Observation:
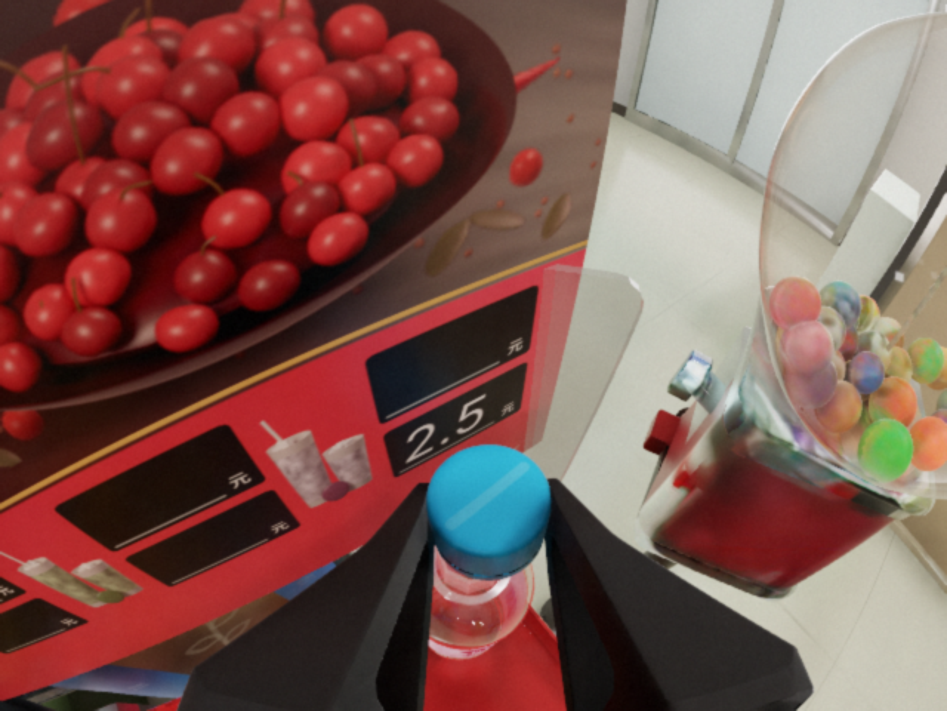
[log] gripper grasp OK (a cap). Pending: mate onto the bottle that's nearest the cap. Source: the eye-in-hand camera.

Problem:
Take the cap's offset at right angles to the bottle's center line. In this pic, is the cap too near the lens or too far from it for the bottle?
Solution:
Too near
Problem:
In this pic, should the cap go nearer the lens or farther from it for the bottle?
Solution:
Farther
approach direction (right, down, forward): [-0.05, 0.65, 0.76]
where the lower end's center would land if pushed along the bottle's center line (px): (480, 557)
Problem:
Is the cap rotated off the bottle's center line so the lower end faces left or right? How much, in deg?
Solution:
4.9 deg right
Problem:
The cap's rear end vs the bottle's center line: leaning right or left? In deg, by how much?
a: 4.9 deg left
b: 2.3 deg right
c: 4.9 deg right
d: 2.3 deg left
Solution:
a
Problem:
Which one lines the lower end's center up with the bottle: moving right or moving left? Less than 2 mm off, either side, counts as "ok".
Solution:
left
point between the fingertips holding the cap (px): (488, 499)
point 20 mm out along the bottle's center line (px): (476, 530)
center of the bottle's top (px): (472, 549)
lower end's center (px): (488, 527)
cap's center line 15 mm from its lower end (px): (488, 504)
